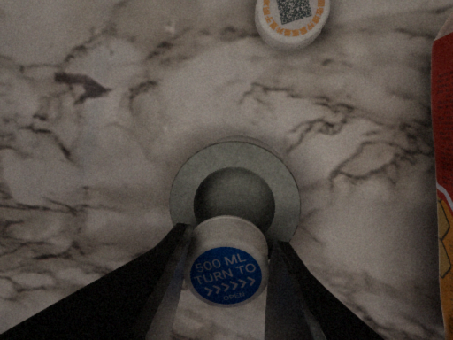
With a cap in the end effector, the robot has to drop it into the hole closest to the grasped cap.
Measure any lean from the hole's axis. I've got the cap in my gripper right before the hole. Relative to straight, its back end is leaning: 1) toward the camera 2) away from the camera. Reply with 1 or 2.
2
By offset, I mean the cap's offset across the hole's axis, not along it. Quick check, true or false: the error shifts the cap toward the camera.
False
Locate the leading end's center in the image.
(227, 250)
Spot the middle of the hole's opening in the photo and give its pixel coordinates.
(233, 207)
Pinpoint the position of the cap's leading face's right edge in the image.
(266, 256)
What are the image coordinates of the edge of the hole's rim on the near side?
(242, 167)
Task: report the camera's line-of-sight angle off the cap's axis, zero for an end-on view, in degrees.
36.2°
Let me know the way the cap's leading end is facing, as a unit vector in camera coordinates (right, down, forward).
[0.03, -0.37, 0.93]
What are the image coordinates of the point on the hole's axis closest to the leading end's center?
(232, 211)
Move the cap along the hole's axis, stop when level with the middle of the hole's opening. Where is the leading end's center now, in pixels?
(228, 244)
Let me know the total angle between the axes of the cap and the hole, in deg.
12.3°
